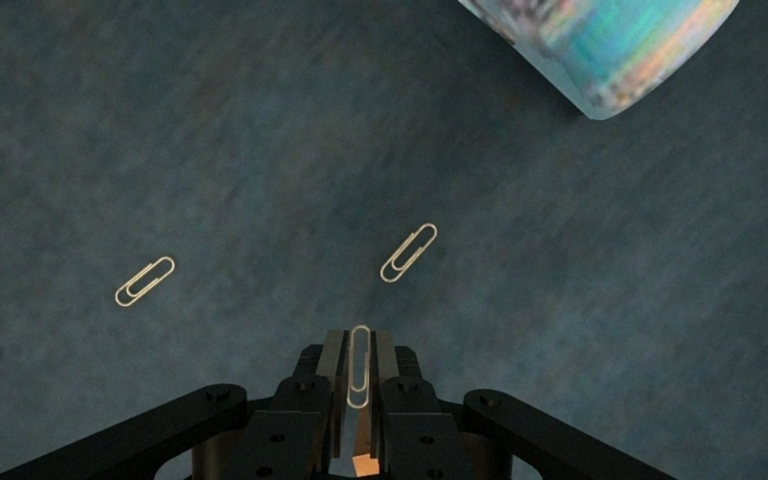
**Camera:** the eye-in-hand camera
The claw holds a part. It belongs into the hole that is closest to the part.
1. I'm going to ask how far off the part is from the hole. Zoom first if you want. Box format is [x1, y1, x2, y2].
[260, 300, 440, 480]
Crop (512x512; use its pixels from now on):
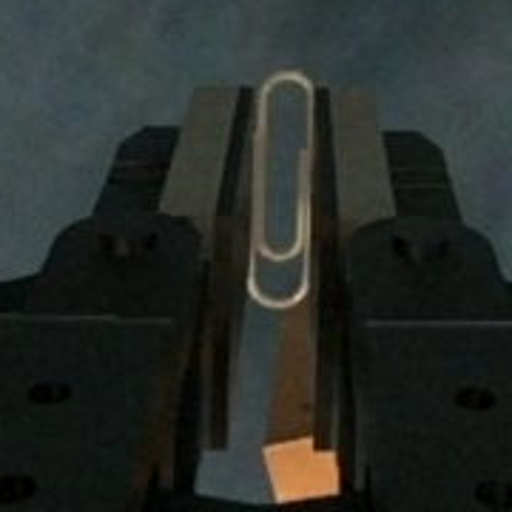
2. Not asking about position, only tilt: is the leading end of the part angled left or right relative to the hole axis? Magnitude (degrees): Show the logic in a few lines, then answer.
Leading end at [277, 308]
20 mm back along its center line: [282, 144]
If it were straight, that would be at [234, 149]
The difference has a component of 48.0 px right
At about 8.9 px/mm, that's 48.0 / 8.9 = 5.4 mm
Its back end leans asin(5.4 / 20) = 16° that way, so its leading end points left
So: left, 16 deg
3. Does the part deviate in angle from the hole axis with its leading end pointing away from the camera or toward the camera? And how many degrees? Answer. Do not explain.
away, 3 deg
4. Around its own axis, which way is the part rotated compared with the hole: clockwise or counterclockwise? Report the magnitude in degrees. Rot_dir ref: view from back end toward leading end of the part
counterclockwise, 3 deg
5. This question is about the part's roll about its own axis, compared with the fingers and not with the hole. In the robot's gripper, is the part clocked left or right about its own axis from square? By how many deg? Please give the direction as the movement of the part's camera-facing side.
0 deg
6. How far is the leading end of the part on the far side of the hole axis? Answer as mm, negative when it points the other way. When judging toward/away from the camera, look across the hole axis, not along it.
-4.6
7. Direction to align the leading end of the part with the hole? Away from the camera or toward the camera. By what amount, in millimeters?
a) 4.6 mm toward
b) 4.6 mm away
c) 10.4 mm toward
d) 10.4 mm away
b
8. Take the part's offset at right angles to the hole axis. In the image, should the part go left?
No
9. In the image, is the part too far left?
Yes
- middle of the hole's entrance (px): [329, 402]
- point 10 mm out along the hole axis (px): [309, 328]
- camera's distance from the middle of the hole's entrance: 18.1 cm
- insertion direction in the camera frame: [0.24, 0.96, 0.16]
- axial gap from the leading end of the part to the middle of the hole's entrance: 16.1 mm
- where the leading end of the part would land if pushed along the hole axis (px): [311, 431]
